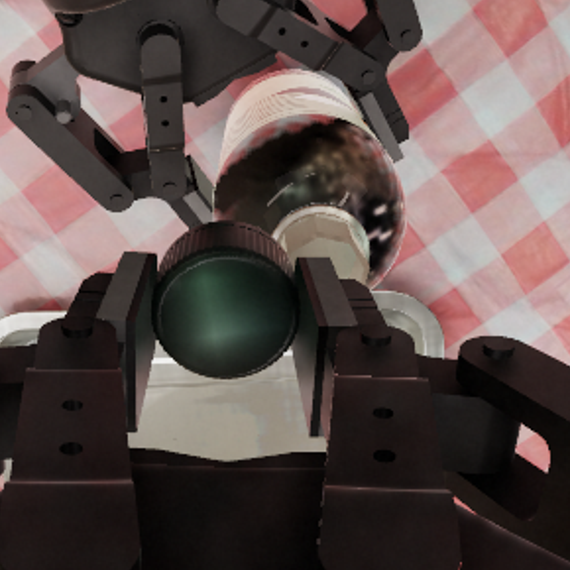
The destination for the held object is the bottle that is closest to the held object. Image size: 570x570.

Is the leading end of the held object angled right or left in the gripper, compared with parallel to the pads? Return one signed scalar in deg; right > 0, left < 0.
0
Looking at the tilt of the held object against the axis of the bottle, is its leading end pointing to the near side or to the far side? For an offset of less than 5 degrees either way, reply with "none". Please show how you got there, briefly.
Leading end at (226, 284)
10 mm back along its center line: (225, 303)
If it were straight, that would be at (224, 303)
The difference has a component of 0.2 px to the near side
At about 4.41 px/mm, that's 0.2 / 4.41 = 0.0 mm
Its tail end leans asin(0.0 / 10) = 0° that way
Answer: none
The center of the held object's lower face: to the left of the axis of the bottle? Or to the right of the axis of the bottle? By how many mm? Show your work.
Leading end at (226, 284), bottle at (323, 275)
Gap along the axis ≈ 33.1 mm
Pushed straight on, it lands at (230, 233)
Its miss has a component of 89.5 px left
Scale that way ≈ 3.87 px/mm
Offset = 89.5 / 3.87 = 23.1 mm
Answer: 23.1 mm left
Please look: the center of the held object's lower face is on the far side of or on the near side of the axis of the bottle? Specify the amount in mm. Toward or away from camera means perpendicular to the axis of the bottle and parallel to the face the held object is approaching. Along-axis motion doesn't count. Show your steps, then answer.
Leading end at (226, 284), bottle at (323, 275)
Gap along the axis ≈ 33.1 mm
Pushed straight on, it lands at (230, 233)
Its miss has a component of 50.1 px to the near side
Scale that way ≈ 3.56 px/mm
Offset = 50.1 / 3.56 = 14.1 mm
Answer: 14.1 mm to the near side
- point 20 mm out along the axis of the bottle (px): (331, 307)
